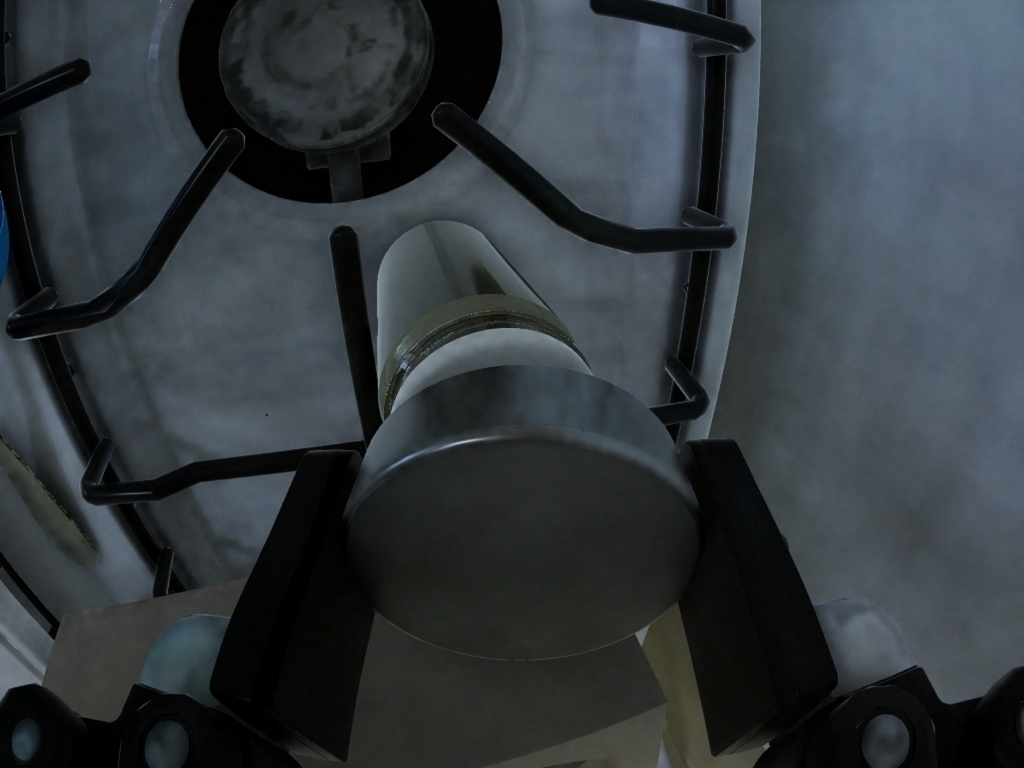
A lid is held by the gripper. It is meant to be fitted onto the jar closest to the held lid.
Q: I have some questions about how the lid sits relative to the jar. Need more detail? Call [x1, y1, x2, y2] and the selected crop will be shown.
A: [270, 220, 780, 730]
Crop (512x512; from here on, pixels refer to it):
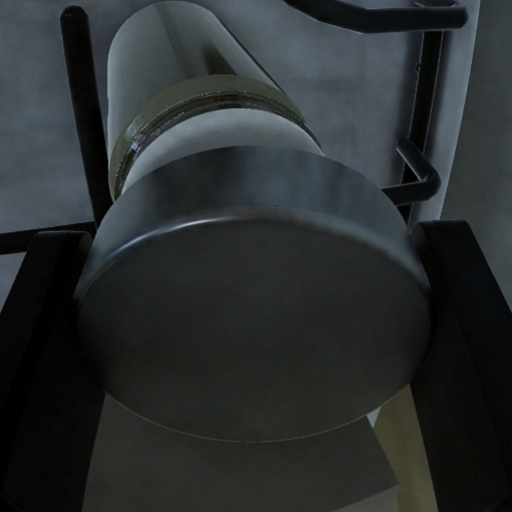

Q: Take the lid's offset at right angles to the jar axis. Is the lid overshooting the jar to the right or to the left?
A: left

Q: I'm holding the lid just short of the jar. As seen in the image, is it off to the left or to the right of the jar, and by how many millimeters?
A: To the left, 0.9 mm

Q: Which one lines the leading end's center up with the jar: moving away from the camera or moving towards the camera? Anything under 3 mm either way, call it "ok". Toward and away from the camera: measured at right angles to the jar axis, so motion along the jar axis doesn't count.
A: Away

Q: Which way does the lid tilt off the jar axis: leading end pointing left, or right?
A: Right

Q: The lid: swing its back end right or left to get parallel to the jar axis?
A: Right
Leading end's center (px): (252, 286)
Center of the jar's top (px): (233, 221)
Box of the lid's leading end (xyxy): [93, 144, 412, 376]
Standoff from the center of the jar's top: 20.5 mm
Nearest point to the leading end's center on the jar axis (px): (266, 303)
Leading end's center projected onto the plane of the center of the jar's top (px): (220, 203)
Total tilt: 15°
